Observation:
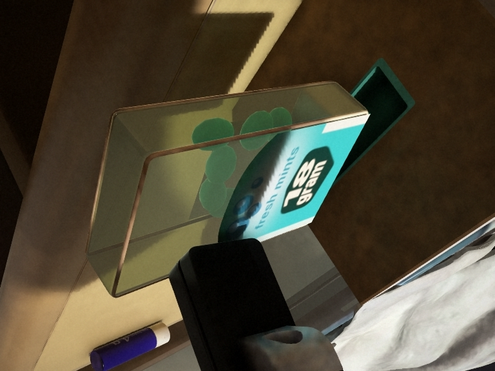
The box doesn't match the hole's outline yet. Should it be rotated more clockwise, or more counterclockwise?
It should be rotated more clockwise.
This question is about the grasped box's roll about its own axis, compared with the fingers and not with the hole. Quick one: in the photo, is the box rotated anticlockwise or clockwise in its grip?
It's rotated anticlockwise in its grip.
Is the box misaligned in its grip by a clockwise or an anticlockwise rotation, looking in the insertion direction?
Anticlockwise
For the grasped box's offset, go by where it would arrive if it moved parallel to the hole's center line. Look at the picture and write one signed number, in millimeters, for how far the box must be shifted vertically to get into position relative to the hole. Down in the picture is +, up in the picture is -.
-4.2 mm
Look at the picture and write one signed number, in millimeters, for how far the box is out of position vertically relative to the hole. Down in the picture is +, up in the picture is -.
+4.2 mm
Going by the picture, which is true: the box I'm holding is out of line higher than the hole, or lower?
lower
